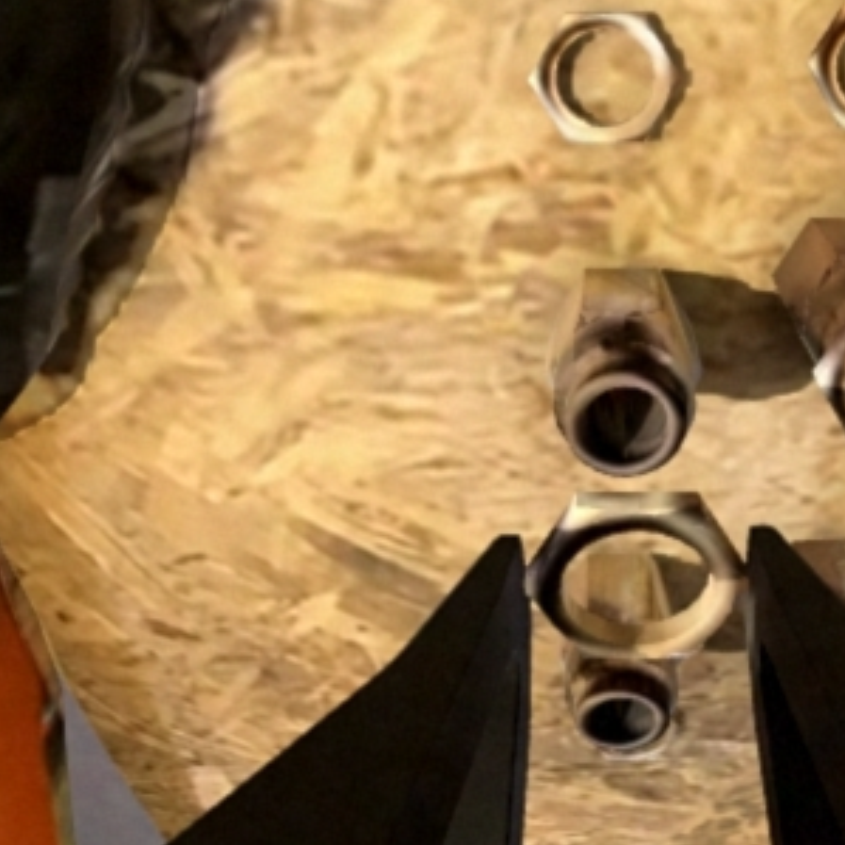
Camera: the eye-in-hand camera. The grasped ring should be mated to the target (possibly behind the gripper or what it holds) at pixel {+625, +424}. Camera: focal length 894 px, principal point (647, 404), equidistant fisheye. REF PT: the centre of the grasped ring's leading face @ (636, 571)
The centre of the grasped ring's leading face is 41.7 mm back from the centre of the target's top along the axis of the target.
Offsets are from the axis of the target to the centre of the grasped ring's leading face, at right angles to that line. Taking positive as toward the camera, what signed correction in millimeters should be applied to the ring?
-1.9 mm

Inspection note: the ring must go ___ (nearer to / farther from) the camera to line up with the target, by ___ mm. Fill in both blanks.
Farther from, 1.9 mm
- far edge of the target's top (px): (628, 477)
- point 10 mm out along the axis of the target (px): (627, 455)
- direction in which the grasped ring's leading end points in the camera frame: [-0.03, -0.50, 0.87]
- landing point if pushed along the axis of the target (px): (628, 414)
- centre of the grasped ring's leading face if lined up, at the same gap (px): (632, 582)
